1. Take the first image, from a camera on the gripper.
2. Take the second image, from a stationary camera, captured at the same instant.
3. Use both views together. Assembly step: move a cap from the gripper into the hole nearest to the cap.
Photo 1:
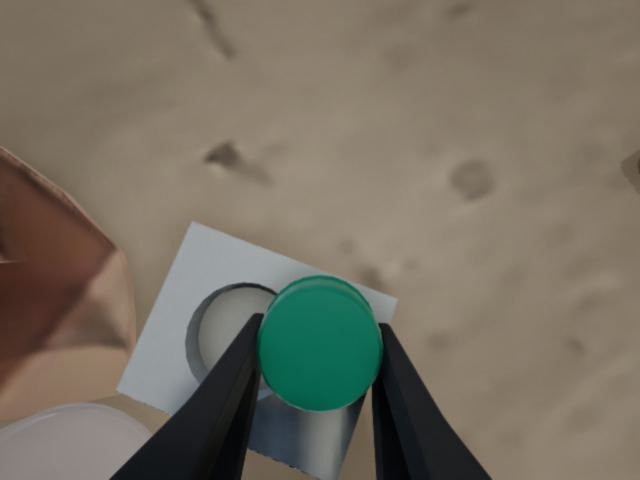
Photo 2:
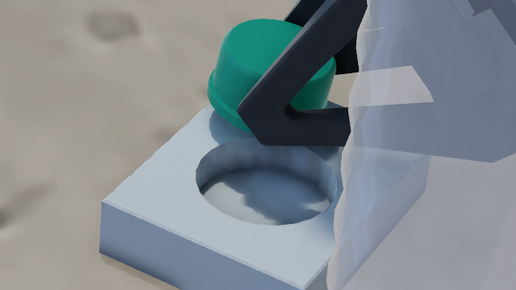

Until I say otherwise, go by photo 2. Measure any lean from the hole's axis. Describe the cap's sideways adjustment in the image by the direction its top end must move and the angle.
Left, 8°
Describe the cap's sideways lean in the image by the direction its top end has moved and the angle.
Right, 8°
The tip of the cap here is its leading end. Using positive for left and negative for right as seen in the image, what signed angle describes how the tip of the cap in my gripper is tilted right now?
8°
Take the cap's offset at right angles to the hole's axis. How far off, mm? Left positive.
2.6 mm
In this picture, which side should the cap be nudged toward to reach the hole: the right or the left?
It should be nudged toward the right.
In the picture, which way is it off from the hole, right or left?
left
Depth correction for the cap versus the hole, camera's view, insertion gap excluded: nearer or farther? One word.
nearer
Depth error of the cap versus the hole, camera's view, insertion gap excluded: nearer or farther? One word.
farther
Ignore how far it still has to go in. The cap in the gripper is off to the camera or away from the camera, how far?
Away from the camera, 28.1 mm.
